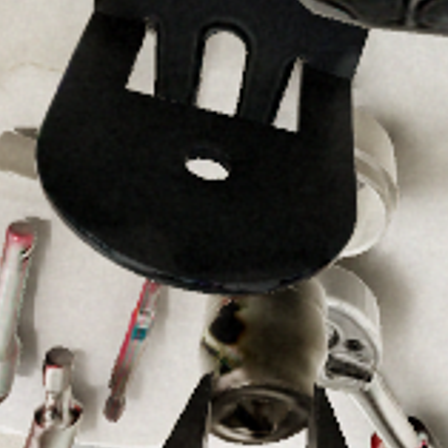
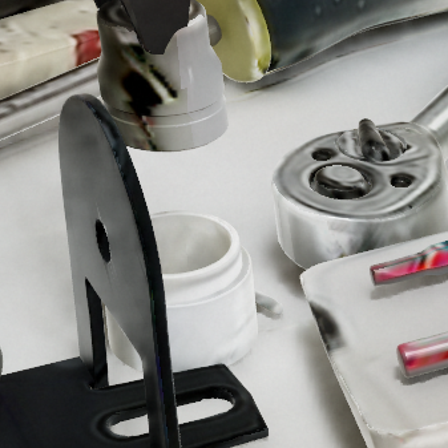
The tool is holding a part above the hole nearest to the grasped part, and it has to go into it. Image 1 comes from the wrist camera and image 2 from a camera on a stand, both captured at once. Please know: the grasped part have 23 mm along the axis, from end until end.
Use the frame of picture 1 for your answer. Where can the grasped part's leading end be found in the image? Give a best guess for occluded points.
(266, 303)
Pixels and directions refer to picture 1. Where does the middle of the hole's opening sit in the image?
(330, 215)
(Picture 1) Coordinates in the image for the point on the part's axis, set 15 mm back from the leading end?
(260, 378)
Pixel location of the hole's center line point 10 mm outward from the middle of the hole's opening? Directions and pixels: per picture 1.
(329, 251)
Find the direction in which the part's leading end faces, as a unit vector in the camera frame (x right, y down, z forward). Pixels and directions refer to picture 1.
[0.02, -0.74, 0.67]
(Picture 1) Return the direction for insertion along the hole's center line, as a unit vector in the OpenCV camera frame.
[0.04, -0.75, 0.67]
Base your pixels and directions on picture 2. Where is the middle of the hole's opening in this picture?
(173, 243)
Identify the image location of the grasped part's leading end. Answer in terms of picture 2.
(167, 128)
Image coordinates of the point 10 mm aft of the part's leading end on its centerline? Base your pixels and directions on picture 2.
(163, 76)
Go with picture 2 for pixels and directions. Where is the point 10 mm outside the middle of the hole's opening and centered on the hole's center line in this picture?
(169, 193)
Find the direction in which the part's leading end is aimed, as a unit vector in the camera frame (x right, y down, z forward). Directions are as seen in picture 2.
[0.09, 0.88, 0.46]
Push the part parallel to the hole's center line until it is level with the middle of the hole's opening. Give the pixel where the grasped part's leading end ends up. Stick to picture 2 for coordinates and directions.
(177, 277)
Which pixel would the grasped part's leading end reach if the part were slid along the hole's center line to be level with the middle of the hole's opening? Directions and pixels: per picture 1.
(276, 188)
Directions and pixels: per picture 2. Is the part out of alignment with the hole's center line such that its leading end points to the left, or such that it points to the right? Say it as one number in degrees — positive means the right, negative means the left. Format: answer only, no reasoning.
1
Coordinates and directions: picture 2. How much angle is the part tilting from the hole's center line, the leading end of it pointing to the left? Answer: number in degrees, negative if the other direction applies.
-1
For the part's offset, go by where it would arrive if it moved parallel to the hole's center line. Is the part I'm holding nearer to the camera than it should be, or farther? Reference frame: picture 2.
It's nearer than it should be.
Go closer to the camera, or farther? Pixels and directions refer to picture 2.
Farther.
